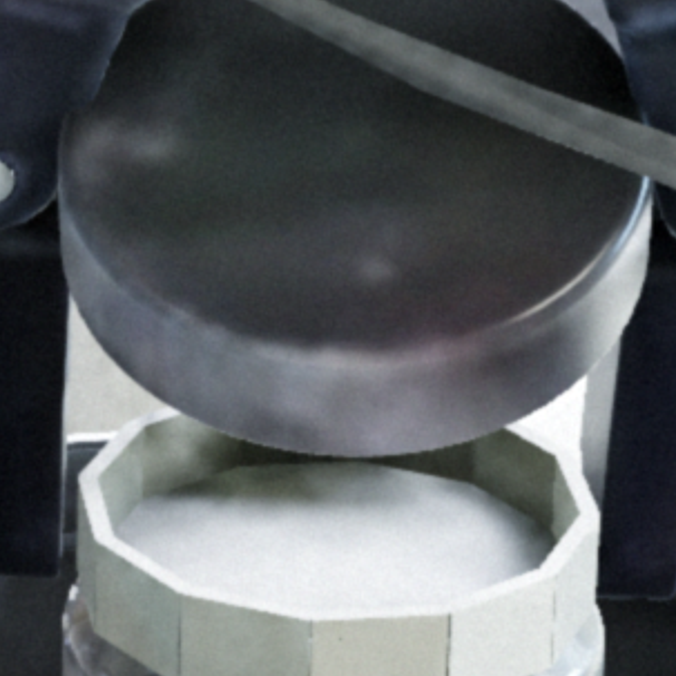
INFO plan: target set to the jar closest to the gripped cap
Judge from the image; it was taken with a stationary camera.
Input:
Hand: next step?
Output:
Swing the gripped cap's upper end 22 deg further from the camera, pivoting on its bottom. Move the gripped cap 17.8 mm nearer to the camera. Then guide it straight on.
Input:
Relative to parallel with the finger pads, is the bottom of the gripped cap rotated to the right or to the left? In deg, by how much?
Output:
right, 3 deg
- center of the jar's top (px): (337, 495)
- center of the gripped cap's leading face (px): (353, 237)
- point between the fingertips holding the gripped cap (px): (321, 525)
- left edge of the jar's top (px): (77, 486)
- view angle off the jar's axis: 62 deg
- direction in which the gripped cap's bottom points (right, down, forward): [0.04, 0.67, 0.74]
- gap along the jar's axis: 12.9 mm
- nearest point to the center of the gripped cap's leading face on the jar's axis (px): (342, 340)
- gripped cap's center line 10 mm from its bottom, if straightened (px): (357, 117)
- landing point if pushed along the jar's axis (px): (348, 388)
